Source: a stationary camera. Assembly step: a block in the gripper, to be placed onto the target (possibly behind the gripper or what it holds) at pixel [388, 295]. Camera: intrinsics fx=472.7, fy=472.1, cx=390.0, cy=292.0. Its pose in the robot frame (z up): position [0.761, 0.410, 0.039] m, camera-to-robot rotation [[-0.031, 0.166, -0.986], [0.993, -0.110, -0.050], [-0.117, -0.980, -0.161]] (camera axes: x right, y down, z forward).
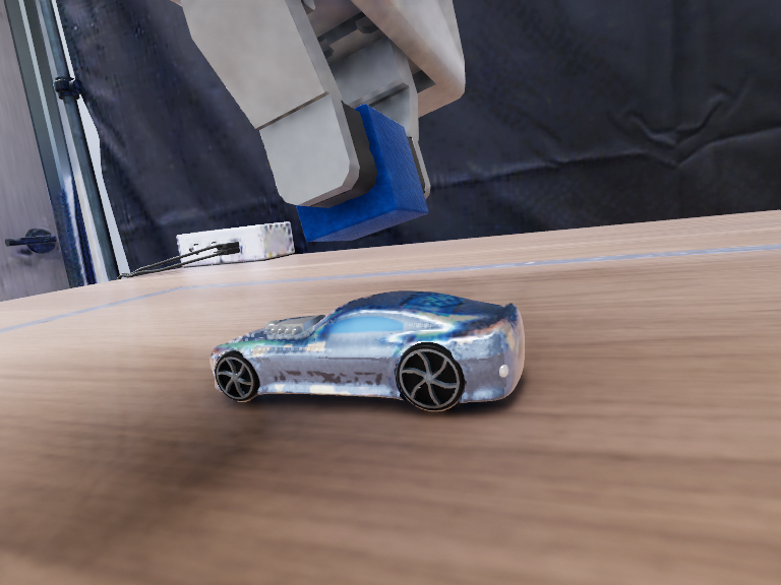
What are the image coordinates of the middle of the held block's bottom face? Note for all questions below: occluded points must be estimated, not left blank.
[371, 227]
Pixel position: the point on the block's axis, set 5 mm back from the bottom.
[365, 208]
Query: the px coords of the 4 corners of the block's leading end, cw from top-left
[305, 242], [396, 209], [430, 213], [351, 240]
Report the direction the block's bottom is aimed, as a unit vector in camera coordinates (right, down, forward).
[0.28, 0.96, 0.01]
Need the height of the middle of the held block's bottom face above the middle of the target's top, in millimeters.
15.4 mm
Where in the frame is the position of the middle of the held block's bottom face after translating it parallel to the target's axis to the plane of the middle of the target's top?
[378, 286]
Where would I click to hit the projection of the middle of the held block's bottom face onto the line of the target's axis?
[380, 227]
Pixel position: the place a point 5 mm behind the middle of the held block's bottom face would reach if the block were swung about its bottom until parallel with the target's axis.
[368, 207]
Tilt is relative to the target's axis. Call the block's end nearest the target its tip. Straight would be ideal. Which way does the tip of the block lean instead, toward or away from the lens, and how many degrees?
Toward the lens, 9°
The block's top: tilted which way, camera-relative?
Away from the camera.
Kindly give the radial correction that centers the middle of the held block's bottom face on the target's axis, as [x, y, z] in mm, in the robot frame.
[16.2, 3.2, 0.0]
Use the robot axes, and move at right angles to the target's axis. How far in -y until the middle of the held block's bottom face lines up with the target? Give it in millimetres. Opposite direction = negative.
-3.2
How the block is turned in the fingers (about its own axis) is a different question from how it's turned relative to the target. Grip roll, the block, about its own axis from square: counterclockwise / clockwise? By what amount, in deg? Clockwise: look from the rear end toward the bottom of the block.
counterclockwise, 1°
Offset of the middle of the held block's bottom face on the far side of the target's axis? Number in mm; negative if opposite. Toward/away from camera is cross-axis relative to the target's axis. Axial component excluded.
16.3
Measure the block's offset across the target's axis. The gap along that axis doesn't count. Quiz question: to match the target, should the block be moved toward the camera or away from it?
Toward it
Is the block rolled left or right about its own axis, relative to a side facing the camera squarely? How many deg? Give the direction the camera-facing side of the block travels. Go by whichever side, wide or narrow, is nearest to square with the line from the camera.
left, 23°
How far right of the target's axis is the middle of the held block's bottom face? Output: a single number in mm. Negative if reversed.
-2.2
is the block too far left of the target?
yes
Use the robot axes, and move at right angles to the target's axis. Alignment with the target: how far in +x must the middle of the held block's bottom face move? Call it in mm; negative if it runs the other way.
16.2
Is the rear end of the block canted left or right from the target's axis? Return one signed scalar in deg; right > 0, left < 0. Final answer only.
-9
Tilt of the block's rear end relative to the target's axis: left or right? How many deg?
left, 9°
